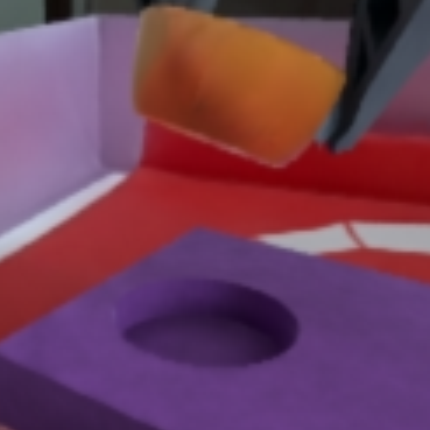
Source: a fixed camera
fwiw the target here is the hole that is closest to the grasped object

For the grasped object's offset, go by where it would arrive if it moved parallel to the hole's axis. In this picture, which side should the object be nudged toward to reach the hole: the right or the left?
It should be nudged toward the right.
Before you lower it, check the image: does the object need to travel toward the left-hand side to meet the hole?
No
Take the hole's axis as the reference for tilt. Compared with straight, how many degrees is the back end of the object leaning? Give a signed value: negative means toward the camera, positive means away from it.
+16.5°
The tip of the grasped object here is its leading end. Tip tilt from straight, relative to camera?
16.5° toward the camera.
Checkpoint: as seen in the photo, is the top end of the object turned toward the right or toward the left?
right
